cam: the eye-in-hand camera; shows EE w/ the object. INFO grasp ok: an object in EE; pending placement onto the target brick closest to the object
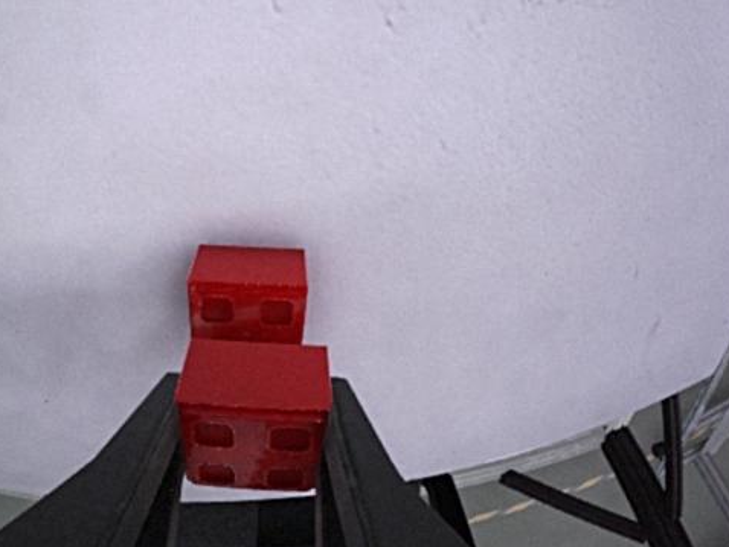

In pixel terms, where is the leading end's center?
(257, 388)

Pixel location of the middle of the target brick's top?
(245, 334)

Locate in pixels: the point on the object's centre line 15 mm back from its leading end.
(252, 437)

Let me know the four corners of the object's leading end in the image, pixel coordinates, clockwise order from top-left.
(189, 337), (328, 345), (314, 428), (198, 421)

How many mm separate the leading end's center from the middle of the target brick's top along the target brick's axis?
16.5 mm

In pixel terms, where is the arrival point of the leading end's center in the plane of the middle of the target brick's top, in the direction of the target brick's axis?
(260, 344)

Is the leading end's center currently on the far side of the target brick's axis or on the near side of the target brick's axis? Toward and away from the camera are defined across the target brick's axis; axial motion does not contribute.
Far side

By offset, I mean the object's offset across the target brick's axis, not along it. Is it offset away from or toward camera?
Away

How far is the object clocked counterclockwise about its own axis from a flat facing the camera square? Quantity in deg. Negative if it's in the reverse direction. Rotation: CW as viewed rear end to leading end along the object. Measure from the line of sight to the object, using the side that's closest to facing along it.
+2

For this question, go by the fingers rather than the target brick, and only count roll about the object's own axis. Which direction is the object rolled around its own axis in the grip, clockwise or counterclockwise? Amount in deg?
0°

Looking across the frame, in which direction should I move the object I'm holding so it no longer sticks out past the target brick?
To the left.
